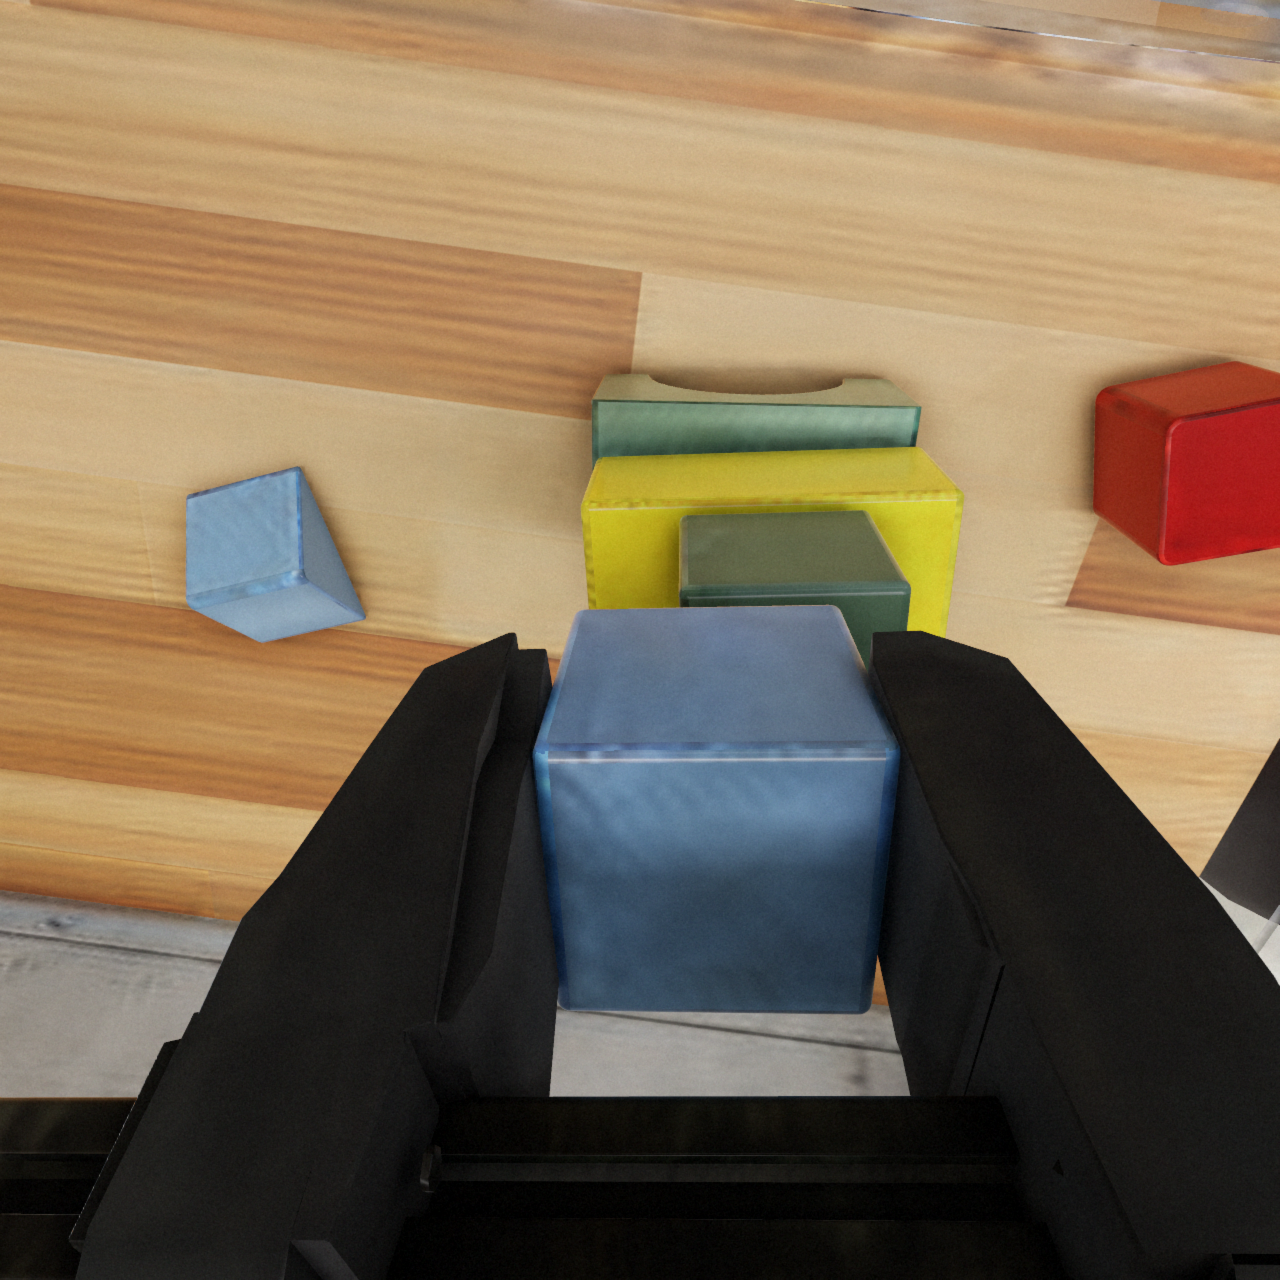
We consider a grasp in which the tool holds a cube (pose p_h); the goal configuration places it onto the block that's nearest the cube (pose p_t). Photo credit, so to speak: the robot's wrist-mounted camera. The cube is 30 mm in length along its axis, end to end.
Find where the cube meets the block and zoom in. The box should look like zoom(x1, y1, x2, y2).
zoom(160, 330, 920, 1090)
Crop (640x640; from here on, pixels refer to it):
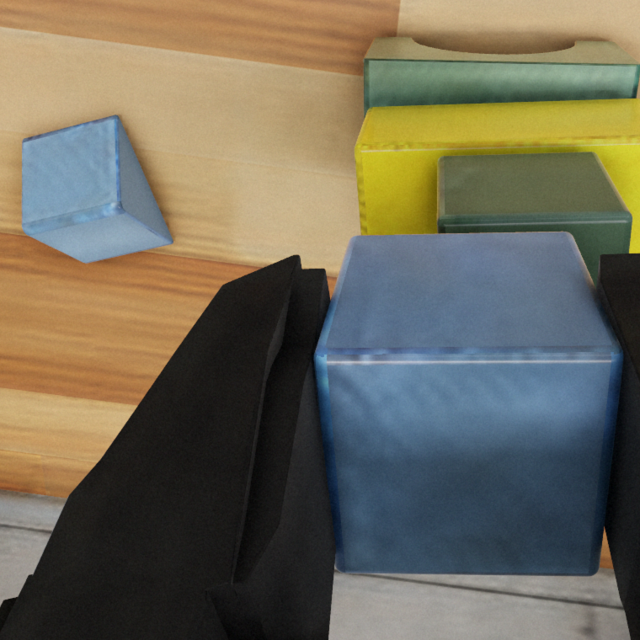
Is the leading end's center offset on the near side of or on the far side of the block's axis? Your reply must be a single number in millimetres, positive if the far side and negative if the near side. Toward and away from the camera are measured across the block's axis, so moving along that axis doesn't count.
-5.8
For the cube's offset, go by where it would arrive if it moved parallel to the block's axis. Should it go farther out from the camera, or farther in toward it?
Farther out from the camera, 5.8 mm.
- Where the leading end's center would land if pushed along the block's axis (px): (458, 277)
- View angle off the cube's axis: 30°
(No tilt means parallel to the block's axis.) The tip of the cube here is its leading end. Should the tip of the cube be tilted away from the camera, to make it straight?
No
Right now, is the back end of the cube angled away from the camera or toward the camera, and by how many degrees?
Toward the camera, 3 degrees
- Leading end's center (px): (459, 326)
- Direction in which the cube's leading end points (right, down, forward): [0.04, -0.41, 0.91]
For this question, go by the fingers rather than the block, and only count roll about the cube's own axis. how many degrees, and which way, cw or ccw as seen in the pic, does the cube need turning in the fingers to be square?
2° ccw
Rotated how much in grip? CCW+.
-2°
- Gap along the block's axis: 14.1 mm
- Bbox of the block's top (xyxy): [435, 213, 636, 378]
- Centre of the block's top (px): (531, 301)
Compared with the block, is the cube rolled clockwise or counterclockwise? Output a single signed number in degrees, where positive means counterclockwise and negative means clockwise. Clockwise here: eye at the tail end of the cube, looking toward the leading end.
-1
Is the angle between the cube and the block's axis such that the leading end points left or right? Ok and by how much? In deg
Left, 1°
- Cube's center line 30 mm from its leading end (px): (467, 475)
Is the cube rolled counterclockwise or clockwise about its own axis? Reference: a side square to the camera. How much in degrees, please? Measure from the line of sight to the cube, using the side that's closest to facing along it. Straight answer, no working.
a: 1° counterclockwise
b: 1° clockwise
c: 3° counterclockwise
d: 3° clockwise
d
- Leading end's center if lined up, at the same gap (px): (542, 352)
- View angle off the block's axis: 31°
